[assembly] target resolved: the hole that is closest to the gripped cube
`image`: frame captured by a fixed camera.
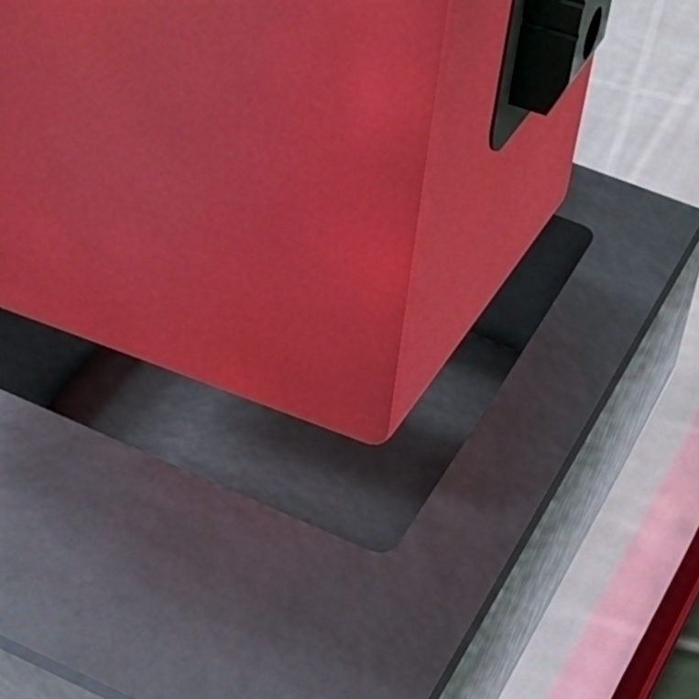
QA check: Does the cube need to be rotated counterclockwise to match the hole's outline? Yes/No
No
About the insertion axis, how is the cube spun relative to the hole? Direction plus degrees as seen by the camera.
CCW 3°
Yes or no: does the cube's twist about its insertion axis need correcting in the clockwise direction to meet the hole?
Yes
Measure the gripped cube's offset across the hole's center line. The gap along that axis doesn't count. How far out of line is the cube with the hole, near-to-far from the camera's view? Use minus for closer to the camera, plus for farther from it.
-6.1 mm
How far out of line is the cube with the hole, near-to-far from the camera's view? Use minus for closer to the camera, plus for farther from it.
-6.1 mm
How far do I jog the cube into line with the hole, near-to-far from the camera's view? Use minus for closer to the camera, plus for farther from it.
+6.1 mm
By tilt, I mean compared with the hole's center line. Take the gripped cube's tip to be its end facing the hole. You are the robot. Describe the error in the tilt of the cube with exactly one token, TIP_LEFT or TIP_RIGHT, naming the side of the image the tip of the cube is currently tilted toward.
TIP_LEFT
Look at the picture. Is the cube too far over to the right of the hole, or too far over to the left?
left
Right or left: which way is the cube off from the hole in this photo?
It's off to the left.
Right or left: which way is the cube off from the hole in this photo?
It's off to the left.
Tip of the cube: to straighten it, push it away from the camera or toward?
Away
